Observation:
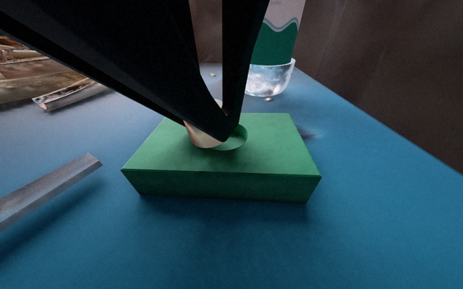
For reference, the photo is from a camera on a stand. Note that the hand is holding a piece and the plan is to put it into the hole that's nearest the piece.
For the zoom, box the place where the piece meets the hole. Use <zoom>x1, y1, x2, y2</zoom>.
<zoom>130, 70, 270, 210</zoom>
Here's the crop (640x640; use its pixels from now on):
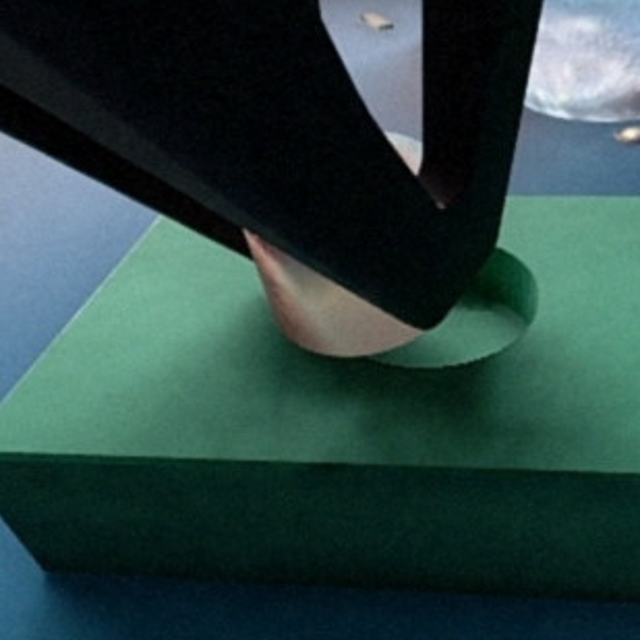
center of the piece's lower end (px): (362, 293)
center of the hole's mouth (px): (430, 293)
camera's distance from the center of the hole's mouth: 8.2 cm
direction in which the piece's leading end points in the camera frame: [0.08, 0.72, 0.69]
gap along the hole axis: 1.1 mm
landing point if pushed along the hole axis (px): (363, 300)
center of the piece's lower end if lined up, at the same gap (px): (429, 285)
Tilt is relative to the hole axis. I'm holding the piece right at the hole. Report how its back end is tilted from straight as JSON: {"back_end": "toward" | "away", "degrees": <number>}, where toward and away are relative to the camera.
{"back_end": "toward", "degrees": 4}
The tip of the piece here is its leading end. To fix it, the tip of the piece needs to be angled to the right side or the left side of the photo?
It needs to be angled to the left side.
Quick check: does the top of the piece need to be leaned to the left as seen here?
No.
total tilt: 5°
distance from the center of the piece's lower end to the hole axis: 8.2 mm
